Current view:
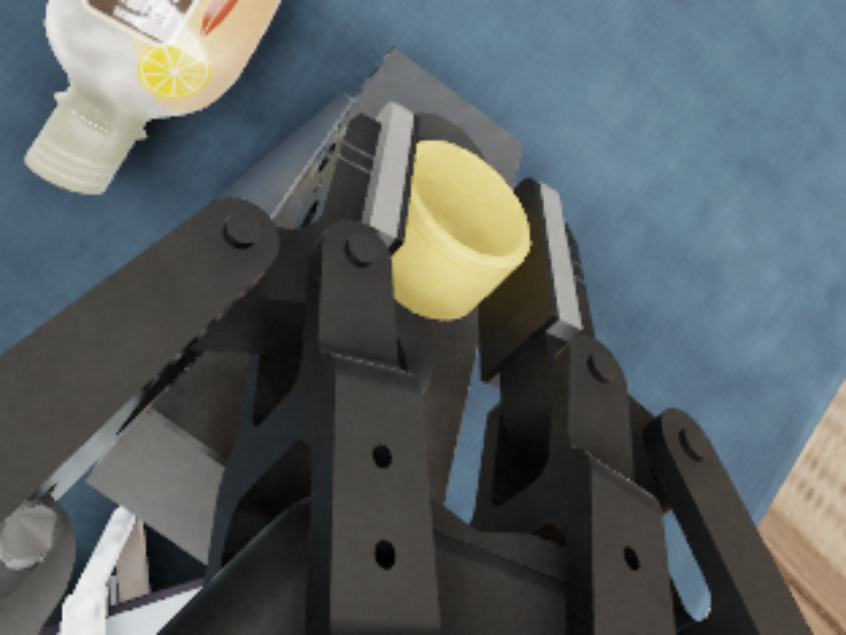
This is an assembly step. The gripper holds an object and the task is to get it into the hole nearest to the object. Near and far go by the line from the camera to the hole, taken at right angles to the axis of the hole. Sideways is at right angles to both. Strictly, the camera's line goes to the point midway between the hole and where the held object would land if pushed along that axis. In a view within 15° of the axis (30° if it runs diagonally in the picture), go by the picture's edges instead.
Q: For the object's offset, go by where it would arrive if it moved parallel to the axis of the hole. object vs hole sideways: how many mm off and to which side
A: 5 mm, left
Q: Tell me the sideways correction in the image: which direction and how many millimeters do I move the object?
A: Right, 5 mm
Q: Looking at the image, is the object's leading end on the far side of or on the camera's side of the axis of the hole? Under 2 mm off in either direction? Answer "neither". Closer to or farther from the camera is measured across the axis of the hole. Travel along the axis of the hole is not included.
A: Far side
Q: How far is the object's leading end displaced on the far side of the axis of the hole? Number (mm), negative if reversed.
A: 5
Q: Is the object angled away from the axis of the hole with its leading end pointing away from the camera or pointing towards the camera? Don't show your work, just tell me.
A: Towards
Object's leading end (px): (418, 255)
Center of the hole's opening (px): (373, 333)
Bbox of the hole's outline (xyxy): [308, 266, 434, 411]
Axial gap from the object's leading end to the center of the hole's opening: 20 mm
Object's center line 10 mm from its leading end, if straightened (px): (445, 228)
